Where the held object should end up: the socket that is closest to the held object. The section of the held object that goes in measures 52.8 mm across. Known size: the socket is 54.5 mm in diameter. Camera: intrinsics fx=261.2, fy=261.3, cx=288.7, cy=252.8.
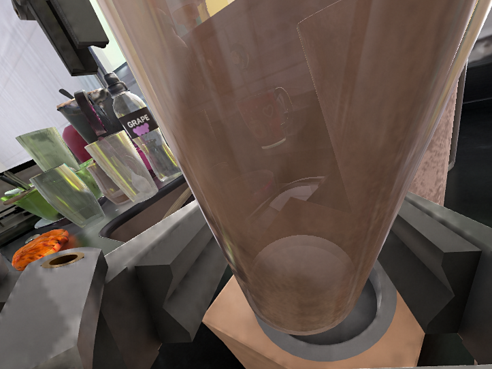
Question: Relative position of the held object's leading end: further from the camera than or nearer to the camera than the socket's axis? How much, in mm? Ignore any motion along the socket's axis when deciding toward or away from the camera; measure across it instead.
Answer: 0.1 mm nearer
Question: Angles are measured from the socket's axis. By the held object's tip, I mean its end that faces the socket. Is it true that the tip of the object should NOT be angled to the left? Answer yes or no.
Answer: yes
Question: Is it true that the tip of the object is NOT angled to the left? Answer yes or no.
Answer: no
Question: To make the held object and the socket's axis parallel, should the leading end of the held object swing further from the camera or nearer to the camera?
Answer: further
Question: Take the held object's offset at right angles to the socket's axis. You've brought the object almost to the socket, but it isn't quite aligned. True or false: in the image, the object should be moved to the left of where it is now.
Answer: False
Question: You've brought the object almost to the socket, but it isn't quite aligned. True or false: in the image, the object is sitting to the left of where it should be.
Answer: True
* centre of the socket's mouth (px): (321, 286)
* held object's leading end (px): (301, 283)
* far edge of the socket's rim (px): (316, 241)
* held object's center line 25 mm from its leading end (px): (301, 248)
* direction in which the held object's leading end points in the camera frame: [0.05, 0.63, 0.77]
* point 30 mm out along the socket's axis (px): (320, 249)
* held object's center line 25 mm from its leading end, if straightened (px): (297, 251)
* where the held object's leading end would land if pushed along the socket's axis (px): (302, 288)
